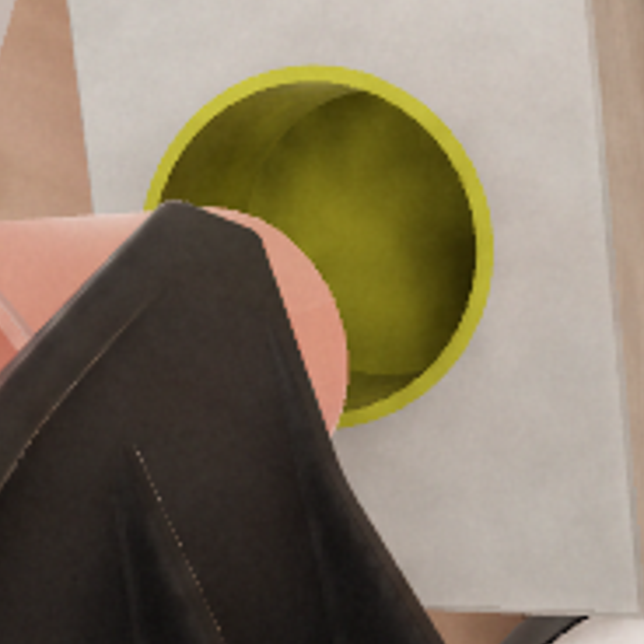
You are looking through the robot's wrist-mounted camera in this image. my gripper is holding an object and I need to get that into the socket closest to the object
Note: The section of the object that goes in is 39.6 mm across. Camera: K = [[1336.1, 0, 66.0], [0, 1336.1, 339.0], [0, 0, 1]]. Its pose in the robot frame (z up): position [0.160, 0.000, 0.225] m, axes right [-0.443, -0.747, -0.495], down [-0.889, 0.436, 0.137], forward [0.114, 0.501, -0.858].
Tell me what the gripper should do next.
Tilt the object's back end 2° up in the image and 13° toward the camera, pivoting on its leading end. Shift the object 8.1 mm up in the image and 9.3 mm toward the camera. Then guide it straight in.
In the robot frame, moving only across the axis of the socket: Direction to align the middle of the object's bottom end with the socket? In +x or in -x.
+x
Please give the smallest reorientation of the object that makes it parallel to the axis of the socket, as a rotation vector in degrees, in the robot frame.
[14, -1, 0]
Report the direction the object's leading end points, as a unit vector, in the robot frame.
[-0.01, -0.23, -0.97]
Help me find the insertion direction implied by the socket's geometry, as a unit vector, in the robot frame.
[0.00, 0.00, -1.00]
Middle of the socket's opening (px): [304, 252]
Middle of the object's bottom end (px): [233, 344]
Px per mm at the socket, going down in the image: 8.4
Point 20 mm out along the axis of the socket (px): [240, 267]
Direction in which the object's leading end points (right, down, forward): [0.66, -0.23, 0.72]
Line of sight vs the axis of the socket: 20°
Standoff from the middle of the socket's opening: 6.7 mm
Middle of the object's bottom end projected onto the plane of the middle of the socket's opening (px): [254, 337]
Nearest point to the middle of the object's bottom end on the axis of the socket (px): [284, 257]
